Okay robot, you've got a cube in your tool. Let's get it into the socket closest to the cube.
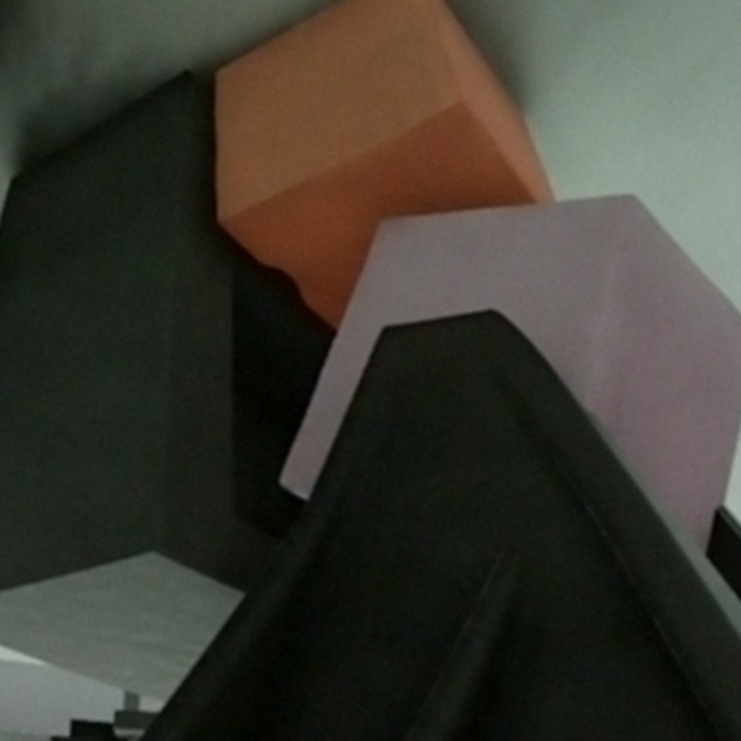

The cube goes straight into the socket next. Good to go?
Not yet. Swing the cube's tail end 21° up in the image and 26° away from the camera, pivoting on its leading end. Then push it straight in.
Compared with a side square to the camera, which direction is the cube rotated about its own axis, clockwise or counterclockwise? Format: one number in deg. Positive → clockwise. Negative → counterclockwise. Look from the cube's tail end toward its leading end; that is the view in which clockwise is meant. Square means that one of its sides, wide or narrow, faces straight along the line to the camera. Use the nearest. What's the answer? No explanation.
+18
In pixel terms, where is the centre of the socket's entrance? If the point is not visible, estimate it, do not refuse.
x=322, y=441
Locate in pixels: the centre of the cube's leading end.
x=423, y=404
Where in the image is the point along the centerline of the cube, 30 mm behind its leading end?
x=639, y=420
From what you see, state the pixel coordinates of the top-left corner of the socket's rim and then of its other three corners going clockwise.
x=232, y=263, x=382, y=388, x=411, y=604, x=232, y=516
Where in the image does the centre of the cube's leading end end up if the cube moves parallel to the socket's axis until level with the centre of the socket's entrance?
x=323, y=444
